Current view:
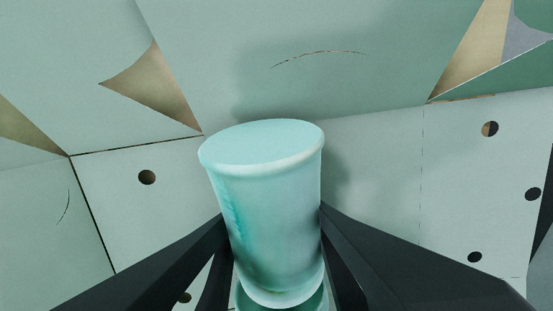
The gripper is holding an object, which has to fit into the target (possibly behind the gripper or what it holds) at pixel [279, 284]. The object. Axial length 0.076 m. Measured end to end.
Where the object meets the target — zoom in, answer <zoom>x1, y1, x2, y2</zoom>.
<zoom>140, 41, 410, 311</zoom>
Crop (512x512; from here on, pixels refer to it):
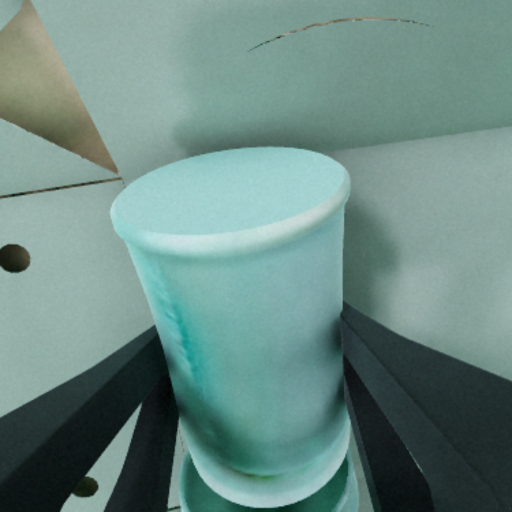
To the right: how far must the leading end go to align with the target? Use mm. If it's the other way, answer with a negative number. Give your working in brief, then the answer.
Leading end at (268, 422), target at (264, 461)
Gap along the axis ≈ 10.3 mm
Pushed straight in, it lands at (272, 451)
Its miss has a component of 9.6 px to the right
Scale that way ≈ 3.38 px/mm
Offset = 9.6 / 3.38 = 2.8 mm
So: -2.8
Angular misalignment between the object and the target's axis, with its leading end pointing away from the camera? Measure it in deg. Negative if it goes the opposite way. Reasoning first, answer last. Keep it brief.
If it were straight, the object would be seen about 49° from end-on
It's seen about 38° from end-on
Its tail end leans 49 - 38 = 11° nearer to the camera, so its leading end points further from the camera
So: 11
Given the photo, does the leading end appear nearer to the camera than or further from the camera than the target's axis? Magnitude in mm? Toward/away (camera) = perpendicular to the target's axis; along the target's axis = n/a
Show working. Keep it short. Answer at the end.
Leading end at (268, 422), target at (264, 461)
Gap along the axis ≈ 10.3 mm
Pushed straight in, it lands at (272, 451)
Its miss has a component of 8.3 px further from the camera
Scale that way ≈ 2.74 px/mm
Offset = 8.3 / 2.74 = 3.0 mm
So: 3.0 mm further
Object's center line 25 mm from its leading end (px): (258, 359)
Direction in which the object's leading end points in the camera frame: [0.12, 0.89, 0.43]
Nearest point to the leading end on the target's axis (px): (260, 432)
